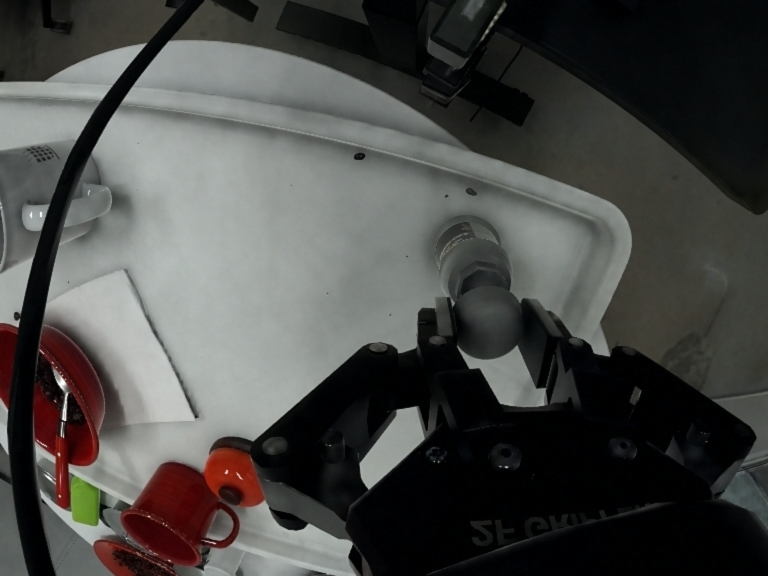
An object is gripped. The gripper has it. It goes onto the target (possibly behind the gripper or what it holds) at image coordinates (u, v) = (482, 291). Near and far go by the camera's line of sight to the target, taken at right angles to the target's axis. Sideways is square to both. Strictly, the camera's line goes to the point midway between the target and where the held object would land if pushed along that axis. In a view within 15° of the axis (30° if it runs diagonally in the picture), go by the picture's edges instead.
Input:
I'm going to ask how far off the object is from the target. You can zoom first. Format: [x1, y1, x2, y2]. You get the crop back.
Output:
[400, 230, 560, 390]
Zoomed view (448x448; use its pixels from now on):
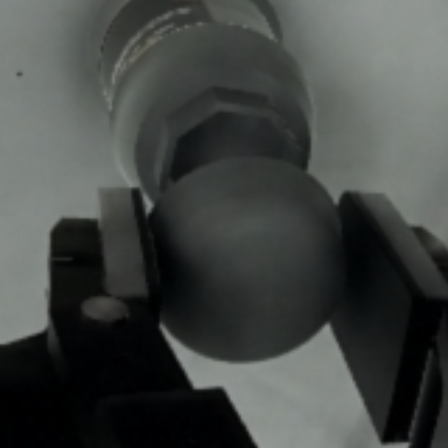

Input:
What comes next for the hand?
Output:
Tilt the object's back end 2° right and 6° toward the camera, pivoting on its leading end. Move the object 2.7 mm right and 2.5 mm toward the camera. Then guide it straight on.
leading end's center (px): (241, 248)
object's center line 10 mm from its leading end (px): (251, 286)
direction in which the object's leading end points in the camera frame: [0.07, -0.48, 0.88]
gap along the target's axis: 21.6 mm
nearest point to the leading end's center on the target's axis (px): (253, 227)
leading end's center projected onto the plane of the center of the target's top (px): (221, 190)
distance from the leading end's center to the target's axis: 3.7 mm
